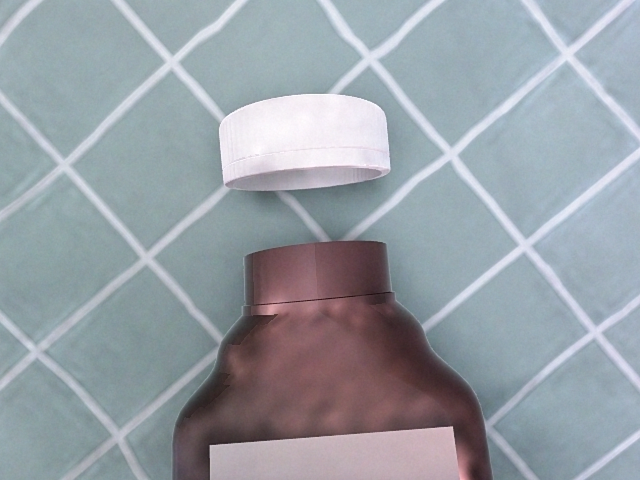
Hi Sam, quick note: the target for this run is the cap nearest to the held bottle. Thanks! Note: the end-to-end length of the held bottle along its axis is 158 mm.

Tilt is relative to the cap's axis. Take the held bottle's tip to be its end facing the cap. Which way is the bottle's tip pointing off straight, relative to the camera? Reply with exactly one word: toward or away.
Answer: away

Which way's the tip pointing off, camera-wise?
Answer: Away from the camera.

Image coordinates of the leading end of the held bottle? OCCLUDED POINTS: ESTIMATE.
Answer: (315, 253)

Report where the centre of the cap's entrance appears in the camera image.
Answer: (308, 180)

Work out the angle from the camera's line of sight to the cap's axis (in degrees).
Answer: 83

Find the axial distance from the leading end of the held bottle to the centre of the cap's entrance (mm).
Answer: 18

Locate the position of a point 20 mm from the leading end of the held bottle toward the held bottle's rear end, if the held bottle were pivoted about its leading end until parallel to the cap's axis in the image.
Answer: (322, 328)

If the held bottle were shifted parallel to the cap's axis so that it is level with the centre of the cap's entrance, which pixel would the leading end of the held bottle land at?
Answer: (309, 180)
